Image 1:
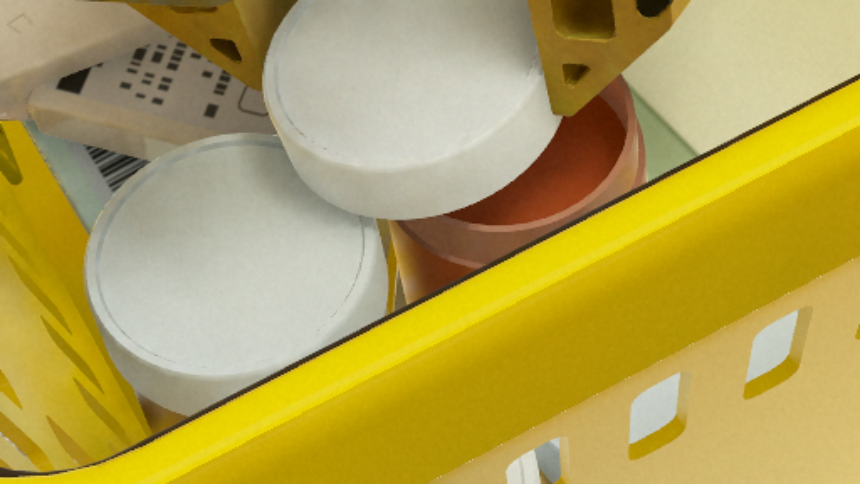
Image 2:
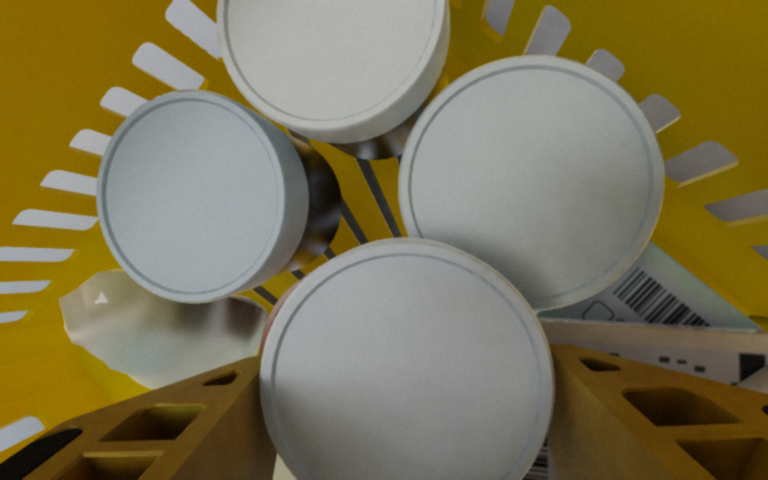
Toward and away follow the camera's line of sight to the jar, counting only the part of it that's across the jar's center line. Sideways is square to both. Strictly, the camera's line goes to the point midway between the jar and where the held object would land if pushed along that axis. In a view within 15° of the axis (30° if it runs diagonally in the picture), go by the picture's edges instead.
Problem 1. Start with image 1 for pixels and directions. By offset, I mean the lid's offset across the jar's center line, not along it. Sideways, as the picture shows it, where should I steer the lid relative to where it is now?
Further right
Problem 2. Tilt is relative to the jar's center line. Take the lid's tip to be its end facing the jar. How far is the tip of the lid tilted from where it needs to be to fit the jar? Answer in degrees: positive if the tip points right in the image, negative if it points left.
+7°
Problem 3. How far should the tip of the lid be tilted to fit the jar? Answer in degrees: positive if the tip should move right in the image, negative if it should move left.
-7°
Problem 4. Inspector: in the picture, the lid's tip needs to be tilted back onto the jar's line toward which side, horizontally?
Left
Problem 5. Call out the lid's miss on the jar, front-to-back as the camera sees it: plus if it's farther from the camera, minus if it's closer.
+2.6 mm
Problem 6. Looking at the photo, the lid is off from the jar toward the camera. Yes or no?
No
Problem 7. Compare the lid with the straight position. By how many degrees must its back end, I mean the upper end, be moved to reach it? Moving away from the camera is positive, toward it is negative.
-3°
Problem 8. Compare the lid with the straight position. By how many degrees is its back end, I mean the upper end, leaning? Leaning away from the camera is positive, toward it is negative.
+3°
